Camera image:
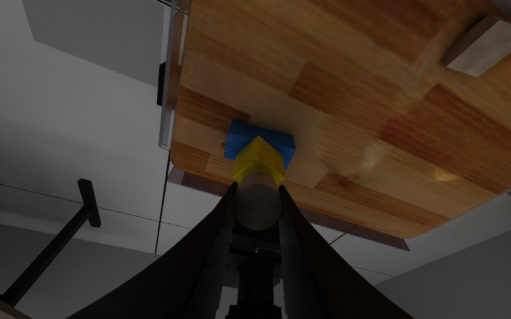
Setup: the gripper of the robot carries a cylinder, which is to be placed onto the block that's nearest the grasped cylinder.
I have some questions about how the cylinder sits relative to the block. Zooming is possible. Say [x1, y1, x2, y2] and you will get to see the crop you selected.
[200, 130, 310, 240]
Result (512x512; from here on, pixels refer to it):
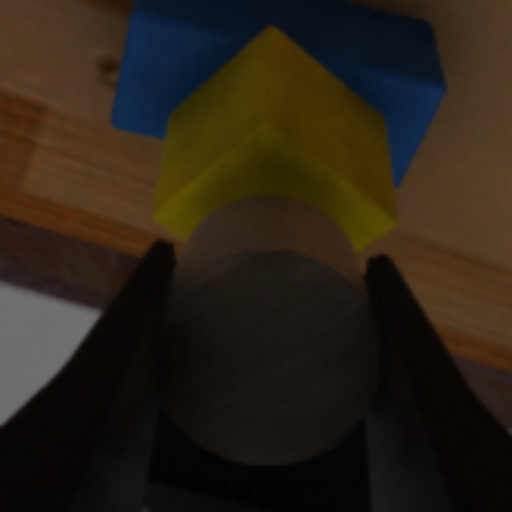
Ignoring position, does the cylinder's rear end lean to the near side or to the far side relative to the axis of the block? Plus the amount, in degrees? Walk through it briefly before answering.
If it were straight, the cylinder would be seen about 49° from end-on
It's seen about 20° from end-on
Its rear end leans 49 - 20 = 29° to the near side, so its leading end points to the far side
Answer: near side, 29 degrees
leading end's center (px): [268, 283]
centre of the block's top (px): [274, 223]
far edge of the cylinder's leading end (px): [266, 370]
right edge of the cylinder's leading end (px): [361, 286]
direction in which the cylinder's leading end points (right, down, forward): [0.02, -0.18, 0.98]
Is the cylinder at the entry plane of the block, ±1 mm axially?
no
